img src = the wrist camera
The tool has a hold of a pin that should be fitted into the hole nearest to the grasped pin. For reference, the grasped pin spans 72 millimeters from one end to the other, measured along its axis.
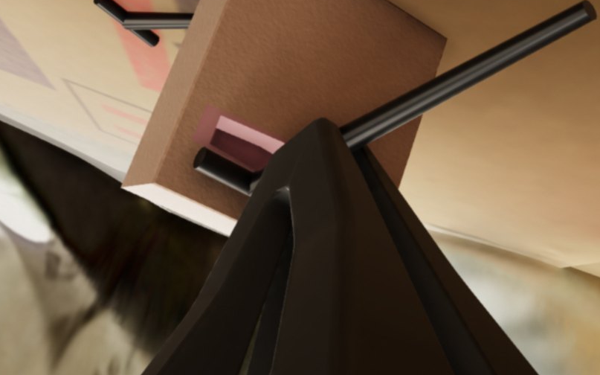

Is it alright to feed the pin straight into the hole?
No. Tilt the pin's rear end 15° down in the image and 13° towards the camera, pivoting on its leading end. Shift the pin 6 mm up in the image and 8 mm away from the camera. Then slide it straight in.
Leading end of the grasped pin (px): (250, 190)
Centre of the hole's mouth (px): (275, 159)
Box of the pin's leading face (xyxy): [191, 152, 304, 226]
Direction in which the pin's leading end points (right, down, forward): [-0.53, 0.33, 0.78]
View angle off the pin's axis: 40°
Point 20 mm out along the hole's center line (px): (325, 152)
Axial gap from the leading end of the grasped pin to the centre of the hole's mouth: 2 mm
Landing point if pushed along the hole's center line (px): (247, 190)
